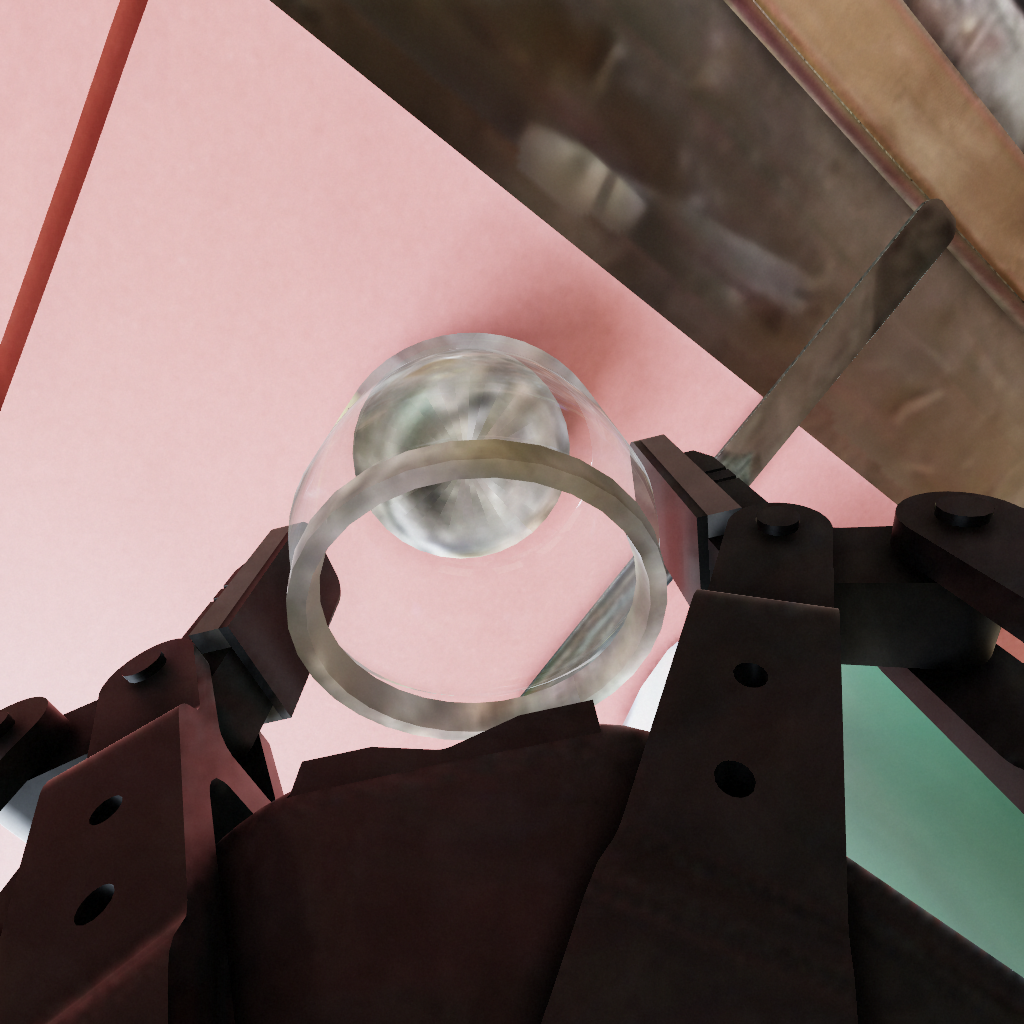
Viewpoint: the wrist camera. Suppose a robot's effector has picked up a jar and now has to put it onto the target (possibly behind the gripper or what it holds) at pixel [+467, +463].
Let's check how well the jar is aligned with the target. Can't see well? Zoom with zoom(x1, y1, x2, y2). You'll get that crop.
zoom(210, 210, 710, 710)
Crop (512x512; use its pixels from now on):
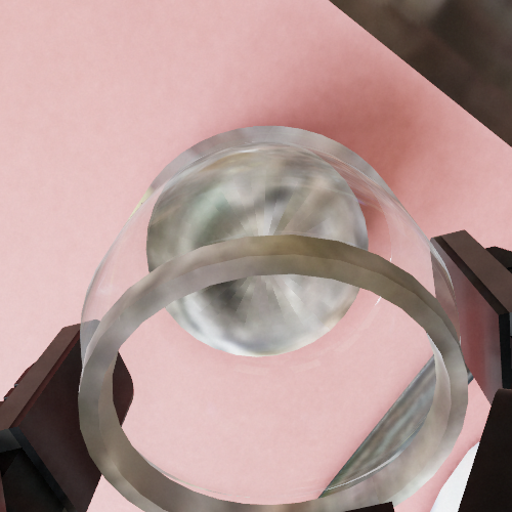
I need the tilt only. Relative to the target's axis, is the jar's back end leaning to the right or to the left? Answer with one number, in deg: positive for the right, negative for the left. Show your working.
Leading end at (272, 264)
50 mm back along its center line: (278, 379)
If it were straight, that would be at (293, 324)
The difference has a component of 15.3 px to the left
At about 5.29 px/mm, that's 15.3 / 5.29 = 2.9 mm
Its back end leans asin(2.9 / 50) = 3° that way, so its leading end points to the right
Final answer: -3
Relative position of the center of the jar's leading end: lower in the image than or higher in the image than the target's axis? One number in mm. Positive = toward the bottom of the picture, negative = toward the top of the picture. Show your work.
Leading end at (272, 264), target at (263, 259)
Gap along the axis ≈ 11.9 mm
Pushed straight on, it lands at (269, 256)
Its miss has a component of 2.8 px toward the top of the picture
Scale that way ≈ 3.22 px/mm
Offset = 2.8 / 3.22 = 0.9 mm
Final answer: -0.9
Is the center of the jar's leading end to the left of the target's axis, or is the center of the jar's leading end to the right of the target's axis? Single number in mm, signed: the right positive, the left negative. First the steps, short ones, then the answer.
Leading end at (272, 264), target at (263, 259)
Gap along the axis ≈ 11.9 mm
Pushed straight on, it lands at (269, 256)
Its miss has a component of 5.9 px to the right
Scale that way ≈ 3.28 px/mm
Offset = 5.9 / 3.28 = 1.8 mm
Final answer: 1.8
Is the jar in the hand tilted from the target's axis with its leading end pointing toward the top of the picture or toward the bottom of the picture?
Up
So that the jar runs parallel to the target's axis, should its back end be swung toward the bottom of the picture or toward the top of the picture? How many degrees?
Up, 13°
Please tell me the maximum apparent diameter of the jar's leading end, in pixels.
256 px
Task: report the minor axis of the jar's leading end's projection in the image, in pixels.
231 px
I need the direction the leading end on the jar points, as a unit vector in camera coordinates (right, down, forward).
[-0.09, -0.52, 0.85]
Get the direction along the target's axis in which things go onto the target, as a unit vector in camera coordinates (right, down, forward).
[-0.15, -0.31, 0.94]
